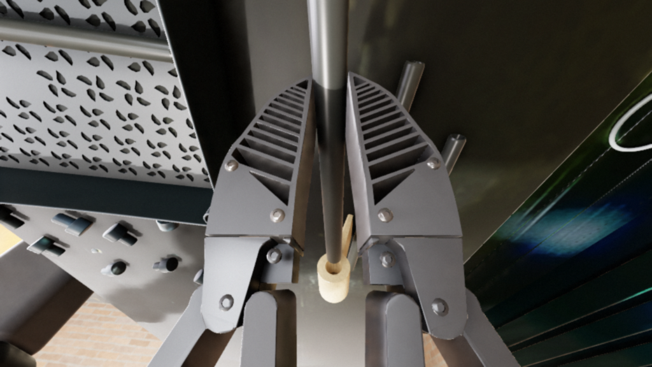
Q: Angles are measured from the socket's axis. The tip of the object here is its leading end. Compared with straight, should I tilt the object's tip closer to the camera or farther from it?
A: Closer to the camera.
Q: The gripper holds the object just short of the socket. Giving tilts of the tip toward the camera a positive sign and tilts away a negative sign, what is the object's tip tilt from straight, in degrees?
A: -5.5°
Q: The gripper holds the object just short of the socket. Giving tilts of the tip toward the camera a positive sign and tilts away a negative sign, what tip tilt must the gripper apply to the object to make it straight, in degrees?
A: +5.5°
